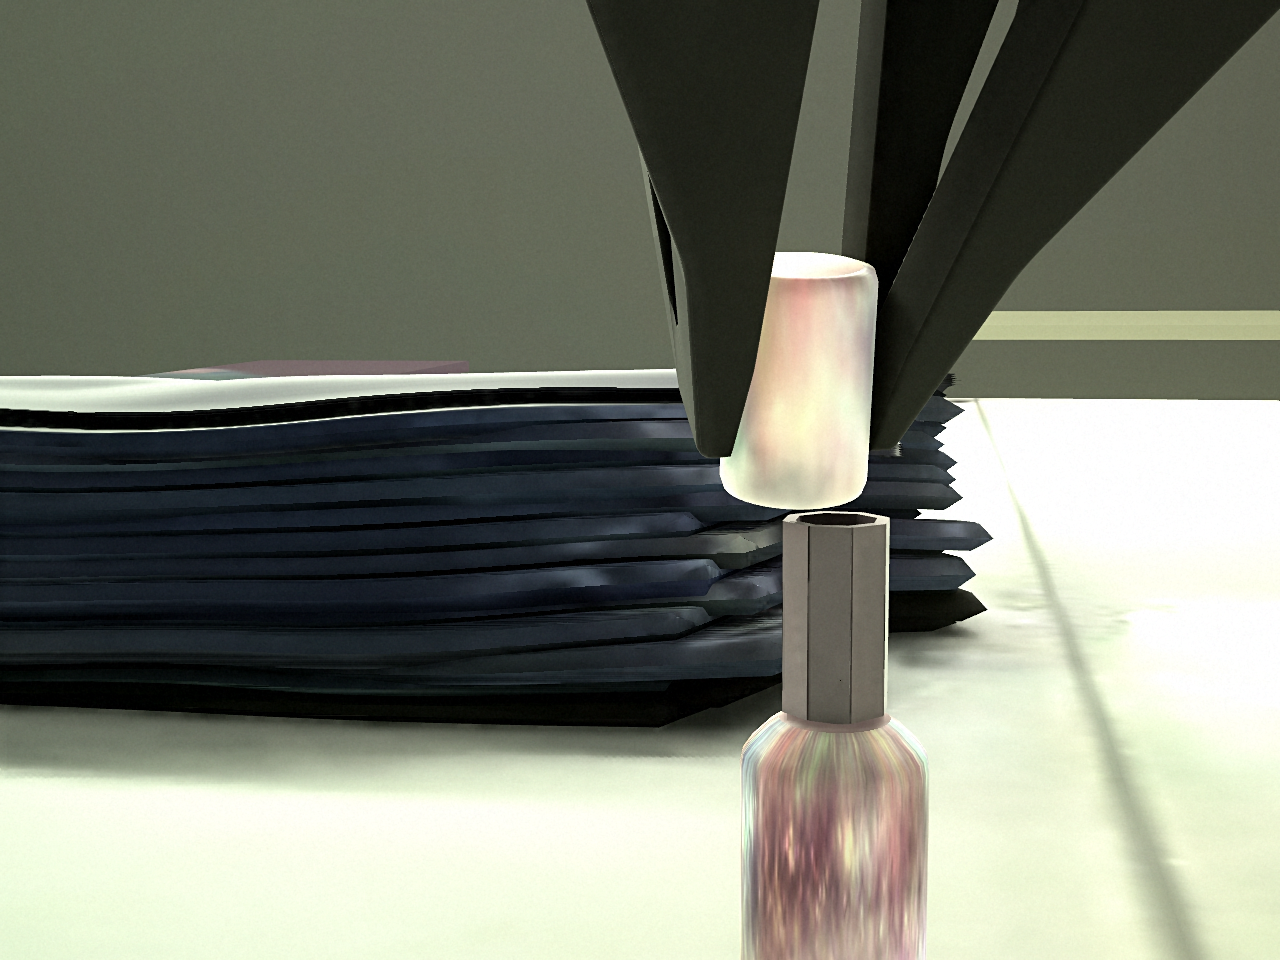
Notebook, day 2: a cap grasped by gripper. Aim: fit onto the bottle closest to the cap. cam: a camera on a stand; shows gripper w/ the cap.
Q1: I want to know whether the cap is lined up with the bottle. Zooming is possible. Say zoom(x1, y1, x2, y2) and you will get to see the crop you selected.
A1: zoom(610, 240, 980, 610)
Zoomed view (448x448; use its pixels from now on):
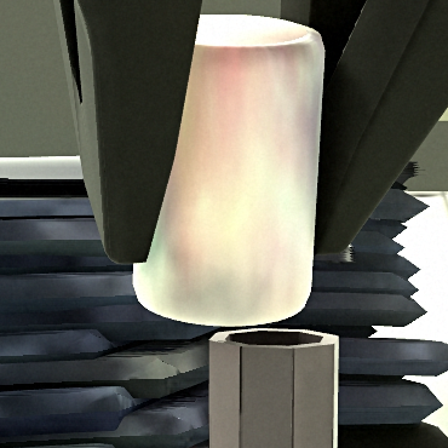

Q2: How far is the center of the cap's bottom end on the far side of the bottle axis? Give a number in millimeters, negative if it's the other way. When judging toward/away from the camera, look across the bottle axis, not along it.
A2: -2.8

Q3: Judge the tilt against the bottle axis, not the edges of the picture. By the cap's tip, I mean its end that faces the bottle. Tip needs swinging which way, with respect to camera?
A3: Toward the camera.

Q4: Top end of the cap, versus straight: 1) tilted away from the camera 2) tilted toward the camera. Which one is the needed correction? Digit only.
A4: 1

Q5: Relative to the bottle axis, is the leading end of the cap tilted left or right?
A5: left

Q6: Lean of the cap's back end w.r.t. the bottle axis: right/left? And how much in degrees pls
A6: 2° right

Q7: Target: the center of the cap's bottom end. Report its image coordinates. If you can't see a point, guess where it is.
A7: [221, 299]

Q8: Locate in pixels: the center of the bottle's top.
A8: [274, 337]

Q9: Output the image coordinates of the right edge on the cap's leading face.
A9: [310, 303]

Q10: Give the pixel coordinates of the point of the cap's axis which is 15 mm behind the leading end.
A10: [227, 146]

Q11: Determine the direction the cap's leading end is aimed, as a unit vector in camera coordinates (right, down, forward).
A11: [-0.01, 0.94, 0.34]

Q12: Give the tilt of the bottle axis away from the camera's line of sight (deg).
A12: 81

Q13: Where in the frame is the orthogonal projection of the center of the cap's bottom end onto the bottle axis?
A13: [274, 296]

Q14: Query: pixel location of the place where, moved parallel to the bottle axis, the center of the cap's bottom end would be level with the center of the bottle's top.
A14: [220, 341]
